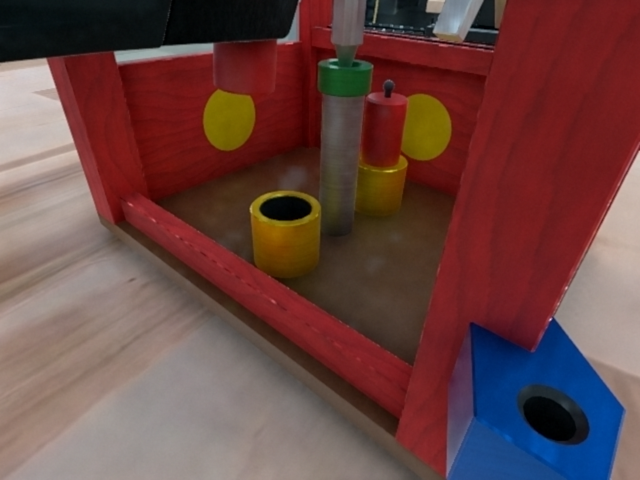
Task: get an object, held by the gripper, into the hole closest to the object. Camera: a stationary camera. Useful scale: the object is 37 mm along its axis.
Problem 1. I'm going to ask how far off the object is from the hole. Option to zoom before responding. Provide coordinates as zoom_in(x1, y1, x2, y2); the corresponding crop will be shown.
zoom_in(70, 0, 390, 320)
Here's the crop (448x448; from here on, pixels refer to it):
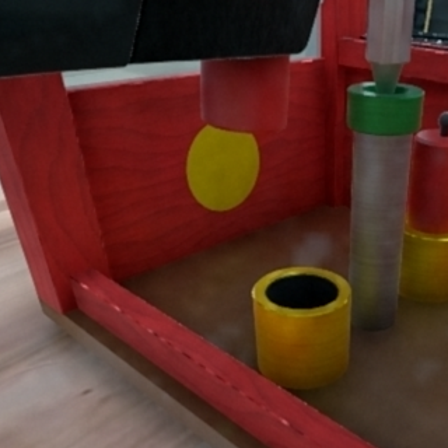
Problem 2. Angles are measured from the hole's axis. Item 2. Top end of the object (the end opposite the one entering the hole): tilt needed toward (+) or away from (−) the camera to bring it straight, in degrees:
3°
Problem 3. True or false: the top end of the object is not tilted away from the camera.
False
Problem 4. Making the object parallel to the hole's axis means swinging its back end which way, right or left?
Left
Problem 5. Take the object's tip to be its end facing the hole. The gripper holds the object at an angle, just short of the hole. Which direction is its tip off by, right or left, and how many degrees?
Left, 5 degrees
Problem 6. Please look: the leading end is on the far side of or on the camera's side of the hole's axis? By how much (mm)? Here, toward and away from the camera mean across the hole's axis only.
Camera's side, 1 mm
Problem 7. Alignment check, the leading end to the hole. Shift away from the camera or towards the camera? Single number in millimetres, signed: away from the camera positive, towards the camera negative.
1
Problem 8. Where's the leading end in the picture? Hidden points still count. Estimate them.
(244, 125)
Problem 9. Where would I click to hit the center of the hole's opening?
(302, 289)
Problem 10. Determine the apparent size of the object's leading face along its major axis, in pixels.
85 px
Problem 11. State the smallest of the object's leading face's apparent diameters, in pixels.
17 px
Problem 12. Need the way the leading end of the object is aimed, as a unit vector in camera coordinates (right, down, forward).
[-0.11, 0.85, 0.51]
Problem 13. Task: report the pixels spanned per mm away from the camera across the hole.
2.4
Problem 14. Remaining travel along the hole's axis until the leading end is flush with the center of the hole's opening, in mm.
32 mm
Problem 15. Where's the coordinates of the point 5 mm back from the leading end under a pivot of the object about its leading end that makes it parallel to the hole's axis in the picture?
(242, 93)
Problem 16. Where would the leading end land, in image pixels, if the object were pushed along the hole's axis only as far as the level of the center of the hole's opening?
(257, 292)
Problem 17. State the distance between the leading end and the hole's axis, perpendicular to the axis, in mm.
9 mm
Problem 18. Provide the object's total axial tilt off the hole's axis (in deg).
6°
